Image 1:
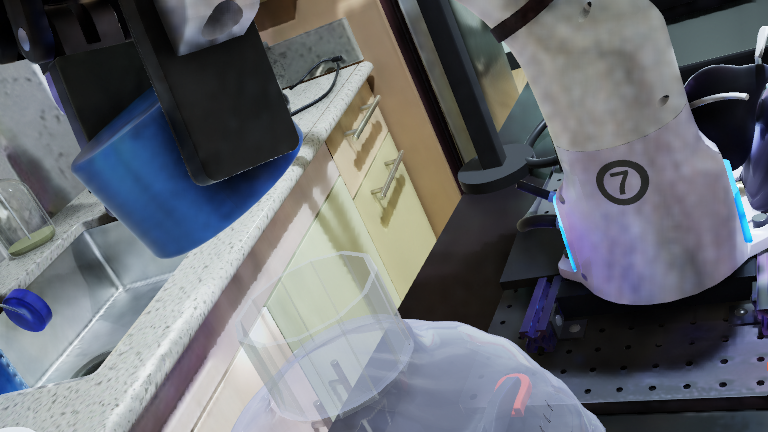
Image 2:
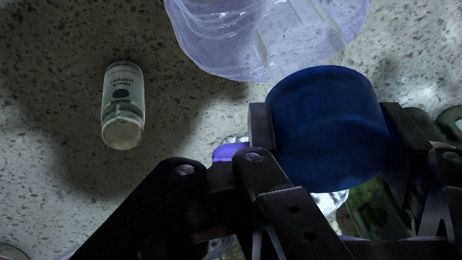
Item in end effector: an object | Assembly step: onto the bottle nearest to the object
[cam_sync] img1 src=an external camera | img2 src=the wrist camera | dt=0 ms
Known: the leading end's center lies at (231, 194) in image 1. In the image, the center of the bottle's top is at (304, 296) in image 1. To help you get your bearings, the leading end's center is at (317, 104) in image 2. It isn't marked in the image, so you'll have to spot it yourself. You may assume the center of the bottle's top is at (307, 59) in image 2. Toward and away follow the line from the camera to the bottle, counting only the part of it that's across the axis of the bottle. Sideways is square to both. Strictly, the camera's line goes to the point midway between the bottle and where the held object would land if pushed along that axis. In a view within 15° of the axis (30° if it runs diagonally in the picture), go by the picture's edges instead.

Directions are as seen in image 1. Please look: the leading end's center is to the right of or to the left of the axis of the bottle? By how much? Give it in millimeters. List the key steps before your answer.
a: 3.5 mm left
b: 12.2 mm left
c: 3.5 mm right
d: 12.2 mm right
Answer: Leading end at (231, 194), bottle at (304, 296)
Gap along the axis ≈ 28.8 mm
Pushed straight on, it lands at (288, 298)
Its miss has a component of 15.3 px to the left
Scale that way ≈ 4.34 px/mm
Offset = 15.3 / 4.34 = 3.5 mm
Answer: a

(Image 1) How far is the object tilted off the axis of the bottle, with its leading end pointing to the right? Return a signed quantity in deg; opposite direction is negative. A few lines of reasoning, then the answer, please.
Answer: Leading end at (231, 194)
20 mm back along its center line: (169, 125)
If it were straight, that would be at (187, 113)
The difference has a component of 21.6 px to the left
At about 4.84 px/mm, that's 21.6 / 4.84 = 4.5 mm
Its tail end leans asin(4.5 / 20) = 13° that way, so its leading end points to the right
Answer: 13

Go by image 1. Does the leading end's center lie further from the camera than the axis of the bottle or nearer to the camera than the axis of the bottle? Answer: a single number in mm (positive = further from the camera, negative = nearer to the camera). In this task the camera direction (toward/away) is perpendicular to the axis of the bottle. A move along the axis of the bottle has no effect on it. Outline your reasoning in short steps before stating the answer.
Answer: Image 1: leading end at (231, 194), bottle at (304, 296)
Image 2: leading end at (317, 104), bottle at (307, 59)
Let g be the gap along the axis, d the offset away from image 1's camera, and s the offset to the right in image 1
s ≈ -3.5 mm
In image 1 it looks 27.3 mm out along the axis: 0.9 g + 0.43 d = 27.3
In image 2 it looks 16.6 mm out along the axis: 0.6 g - 0.68 d - 0.42 s = 16.6
Solving: g = 28.8 mm, d = 3.2 mm
Answer: 3.2
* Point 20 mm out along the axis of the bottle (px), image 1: (266, 224)
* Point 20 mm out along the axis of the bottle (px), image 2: (322, 86)
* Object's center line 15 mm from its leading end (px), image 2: (324, 135)
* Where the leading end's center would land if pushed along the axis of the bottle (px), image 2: (296, 63)
